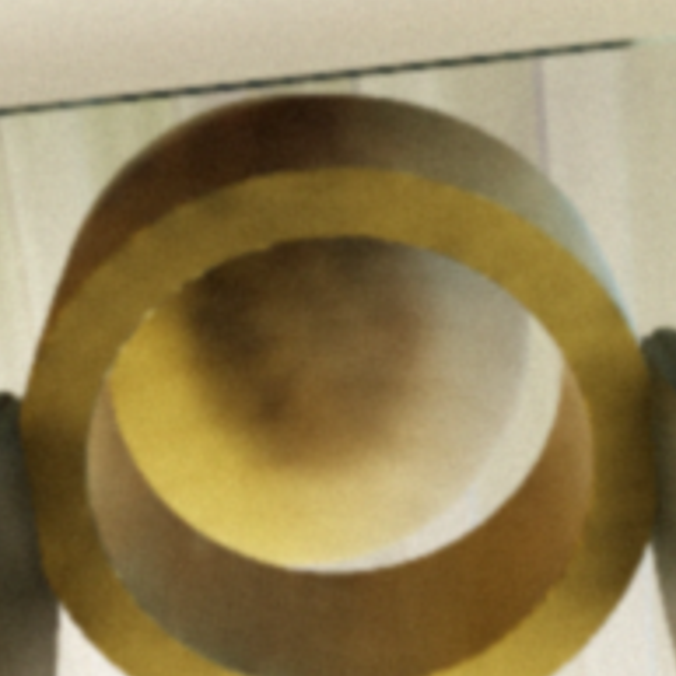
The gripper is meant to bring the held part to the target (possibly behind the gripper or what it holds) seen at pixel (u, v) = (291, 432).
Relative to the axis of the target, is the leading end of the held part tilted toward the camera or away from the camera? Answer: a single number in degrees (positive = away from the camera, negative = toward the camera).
0
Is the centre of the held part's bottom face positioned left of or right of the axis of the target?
right
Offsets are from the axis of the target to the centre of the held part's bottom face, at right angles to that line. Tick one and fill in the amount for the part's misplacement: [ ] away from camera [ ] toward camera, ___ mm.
Toward camera, 9.5 mm
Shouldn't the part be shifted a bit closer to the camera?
No
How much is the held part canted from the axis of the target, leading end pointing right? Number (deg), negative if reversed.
0
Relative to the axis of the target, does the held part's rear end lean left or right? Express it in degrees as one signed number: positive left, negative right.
0
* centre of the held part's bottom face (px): (335, 372)
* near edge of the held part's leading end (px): (335, 93)
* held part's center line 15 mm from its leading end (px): (339, 471)
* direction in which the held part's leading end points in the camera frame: [0.01, -0.33, 0.94]
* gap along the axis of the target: 9.8 mm
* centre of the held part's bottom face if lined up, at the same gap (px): (290, 492)
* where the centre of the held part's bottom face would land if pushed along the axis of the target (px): (333, 318)
